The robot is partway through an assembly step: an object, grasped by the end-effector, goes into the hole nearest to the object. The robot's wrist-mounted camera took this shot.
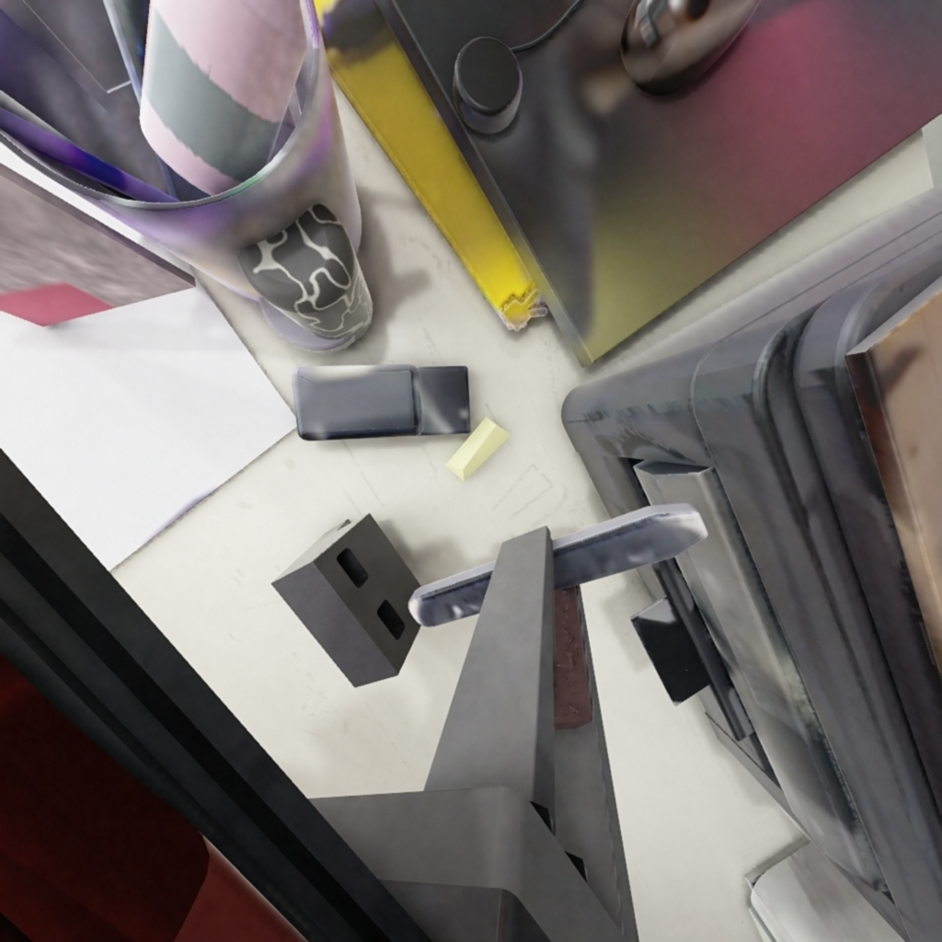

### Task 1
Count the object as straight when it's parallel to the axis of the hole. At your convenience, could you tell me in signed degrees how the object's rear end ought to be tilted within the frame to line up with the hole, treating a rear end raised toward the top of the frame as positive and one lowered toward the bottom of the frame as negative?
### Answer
+2°
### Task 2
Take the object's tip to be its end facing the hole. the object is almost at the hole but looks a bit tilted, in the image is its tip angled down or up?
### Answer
its tip is angled up.
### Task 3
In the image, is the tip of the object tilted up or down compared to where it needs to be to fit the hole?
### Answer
up
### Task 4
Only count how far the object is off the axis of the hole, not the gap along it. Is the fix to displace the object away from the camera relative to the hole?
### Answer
Yes
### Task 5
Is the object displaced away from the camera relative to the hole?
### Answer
No
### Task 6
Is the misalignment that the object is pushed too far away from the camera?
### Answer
No
